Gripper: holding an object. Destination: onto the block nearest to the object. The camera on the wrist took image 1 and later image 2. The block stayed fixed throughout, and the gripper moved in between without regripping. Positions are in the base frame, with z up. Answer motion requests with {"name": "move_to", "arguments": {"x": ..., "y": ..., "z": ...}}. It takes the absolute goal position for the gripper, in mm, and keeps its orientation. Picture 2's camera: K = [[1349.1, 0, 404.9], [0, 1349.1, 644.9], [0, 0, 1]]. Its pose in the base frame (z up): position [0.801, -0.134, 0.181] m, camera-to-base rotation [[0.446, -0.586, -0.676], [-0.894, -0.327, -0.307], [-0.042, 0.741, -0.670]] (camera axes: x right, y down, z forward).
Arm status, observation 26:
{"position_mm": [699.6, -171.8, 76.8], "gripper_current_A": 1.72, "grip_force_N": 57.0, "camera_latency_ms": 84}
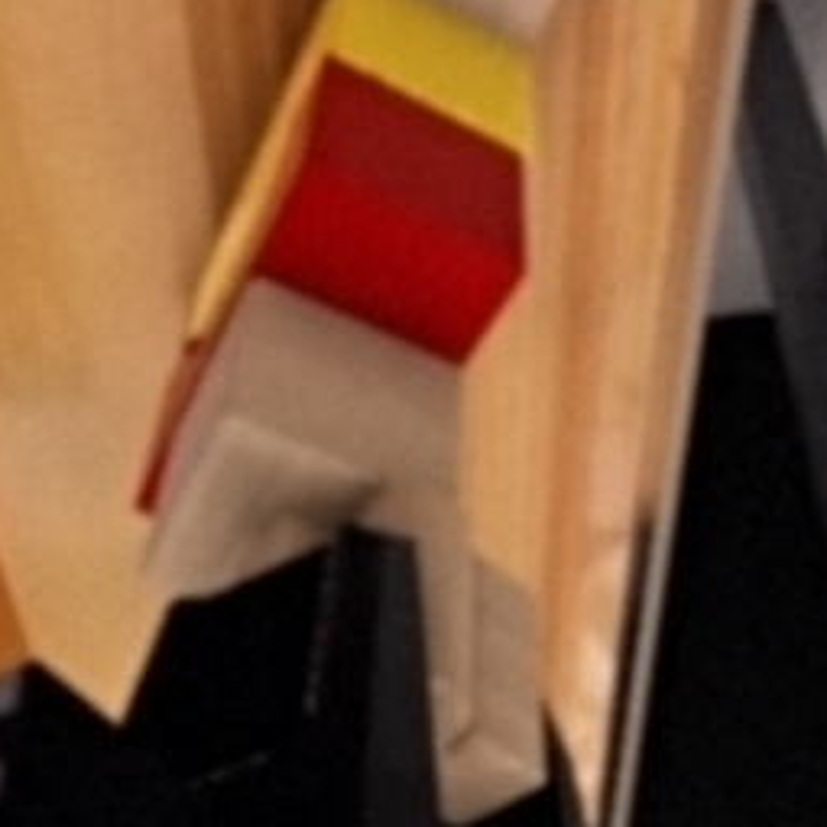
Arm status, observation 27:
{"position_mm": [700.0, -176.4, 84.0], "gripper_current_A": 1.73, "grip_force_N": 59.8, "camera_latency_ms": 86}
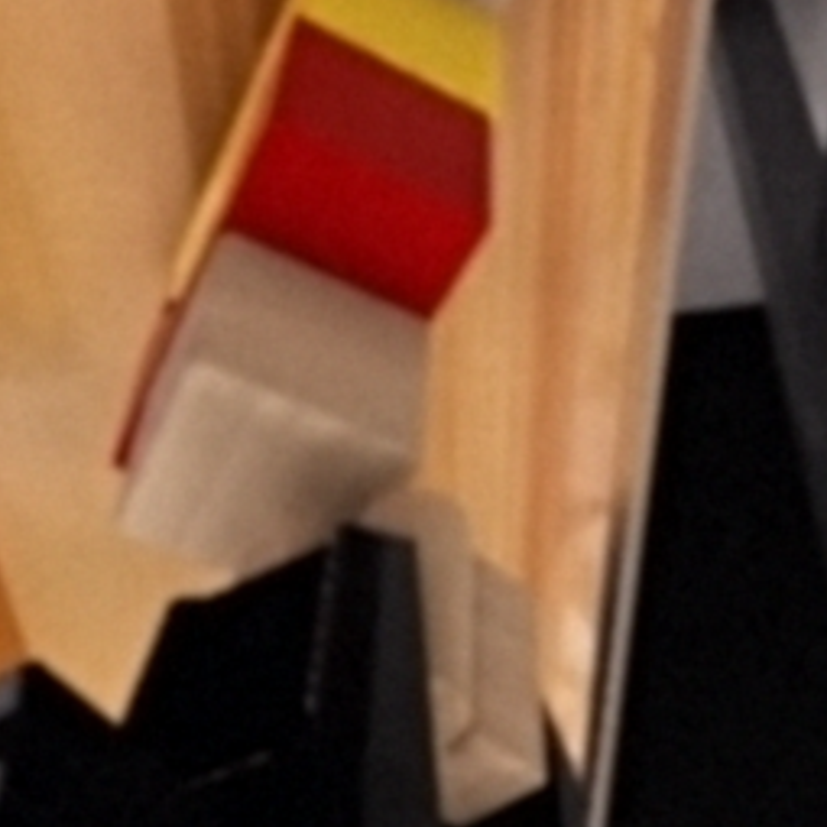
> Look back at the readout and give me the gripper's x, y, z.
[700.0, -176.4, 84.0]

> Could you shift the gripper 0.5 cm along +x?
{"name": "move_to", "arguments": {"x": 705.0, "y": -176.4, "z": 84.0}}
